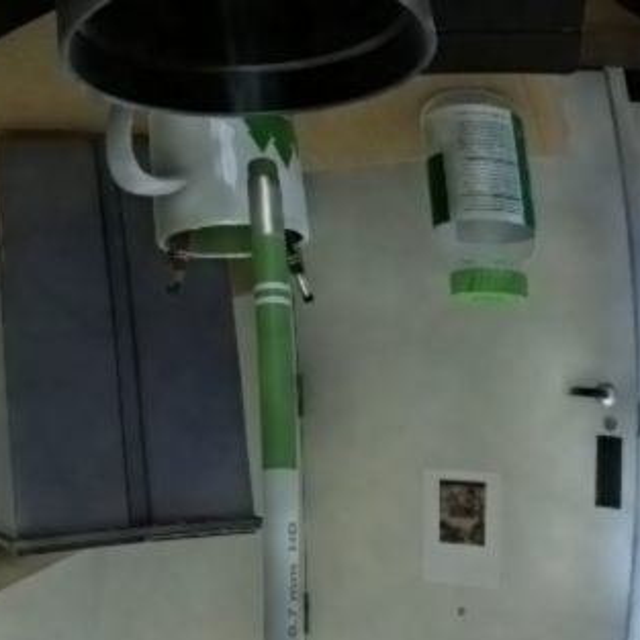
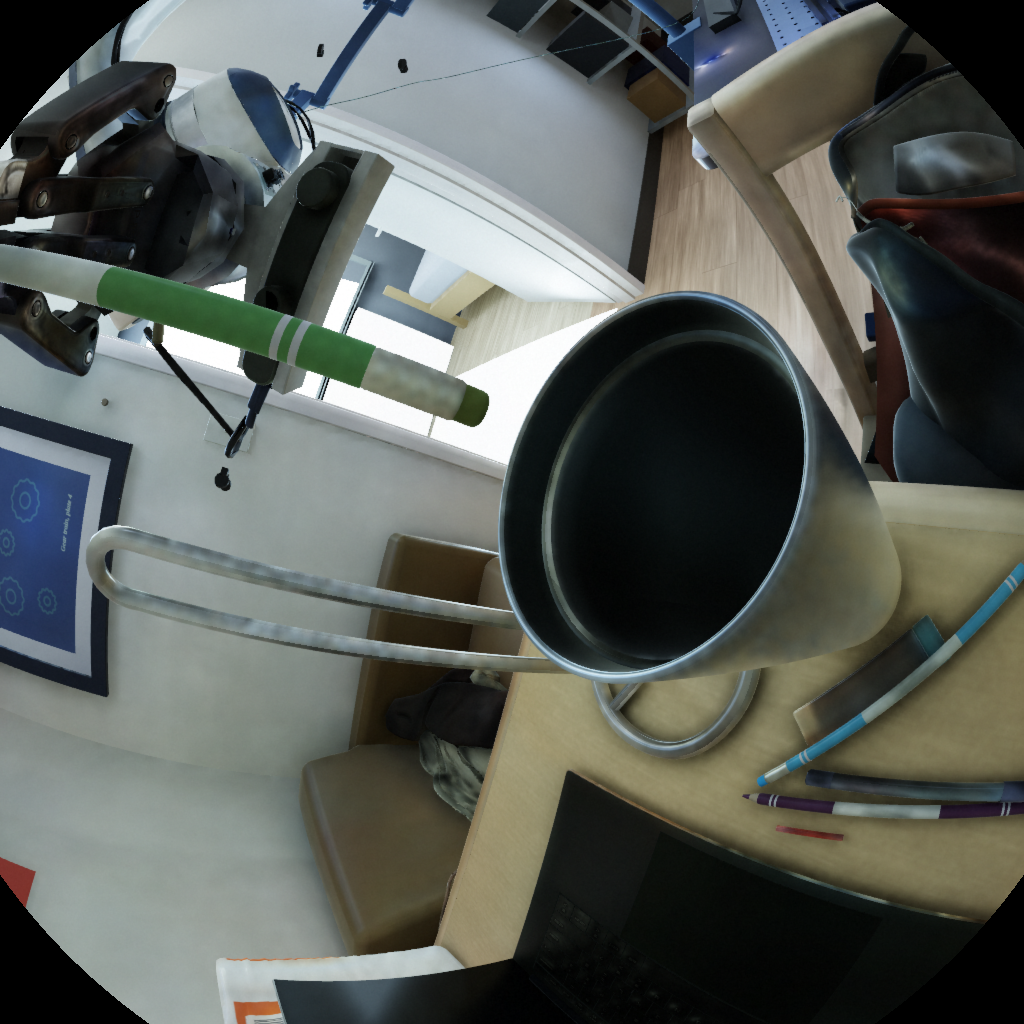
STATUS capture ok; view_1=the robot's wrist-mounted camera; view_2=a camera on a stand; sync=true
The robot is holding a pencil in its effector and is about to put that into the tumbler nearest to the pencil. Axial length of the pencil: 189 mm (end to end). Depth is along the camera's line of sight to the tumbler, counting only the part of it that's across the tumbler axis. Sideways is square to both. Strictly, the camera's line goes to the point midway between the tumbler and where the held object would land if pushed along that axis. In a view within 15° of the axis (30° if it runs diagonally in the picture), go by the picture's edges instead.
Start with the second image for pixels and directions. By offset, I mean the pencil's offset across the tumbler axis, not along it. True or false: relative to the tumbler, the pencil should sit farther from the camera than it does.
False
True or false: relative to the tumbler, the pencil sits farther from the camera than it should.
True
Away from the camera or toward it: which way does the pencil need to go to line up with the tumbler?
toward
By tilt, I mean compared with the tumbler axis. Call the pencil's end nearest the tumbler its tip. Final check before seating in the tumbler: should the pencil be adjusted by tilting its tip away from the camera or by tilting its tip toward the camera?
It should be adjusted by tilting its tip 9° away from the camera.
